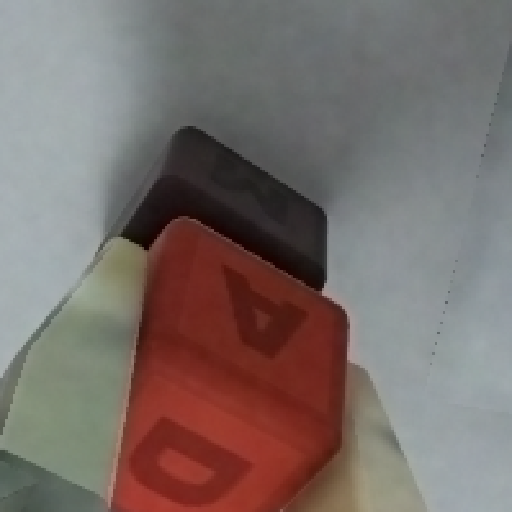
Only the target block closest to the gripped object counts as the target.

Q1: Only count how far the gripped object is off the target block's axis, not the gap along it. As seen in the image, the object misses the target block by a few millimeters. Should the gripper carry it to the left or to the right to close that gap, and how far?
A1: To the left, 3.9 mm
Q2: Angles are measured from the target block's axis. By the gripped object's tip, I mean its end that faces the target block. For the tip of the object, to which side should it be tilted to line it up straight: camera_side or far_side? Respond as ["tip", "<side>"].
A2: ["tip", "far_side"]
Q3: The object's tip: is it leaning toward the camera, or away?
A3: toward
